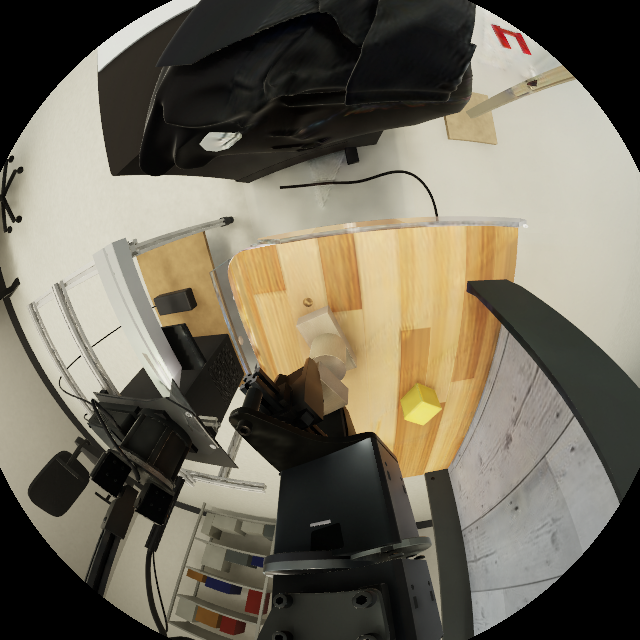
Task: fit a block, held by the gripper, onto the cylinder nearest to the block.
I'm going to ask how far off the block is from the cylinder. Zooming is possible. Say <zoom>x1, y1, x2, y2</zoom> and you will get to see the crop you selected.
<zoom>270, 310, 370, 410</zoom>
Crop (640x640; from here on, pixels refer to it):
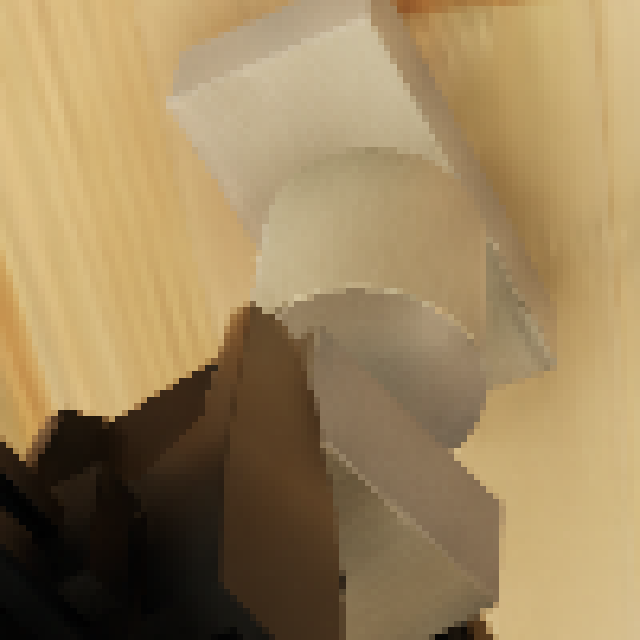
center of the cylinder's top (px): [361, 388]
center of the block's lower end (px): [301, 481]
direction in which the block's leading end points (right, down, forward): [0.11, -0.47, 0.88]
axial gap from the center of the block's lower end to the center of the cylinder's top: 21.6 mm
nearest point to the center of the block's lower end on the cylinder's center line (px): [349, 518]
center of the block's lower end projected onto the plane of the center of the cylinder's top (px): [318, 352]

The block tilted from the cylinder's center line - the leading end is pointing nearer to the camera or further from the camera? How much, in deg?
further, 0.2°

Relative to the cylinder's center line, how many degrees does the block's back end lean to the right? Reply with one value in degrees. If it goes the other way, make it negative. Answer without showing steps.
-1.5

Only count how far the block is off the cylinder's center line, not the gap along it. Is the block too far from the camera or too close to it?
Too close to the camera, by 4.7 mm.

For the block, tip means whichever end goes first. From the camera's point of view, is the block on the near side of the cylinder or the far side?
The near side.
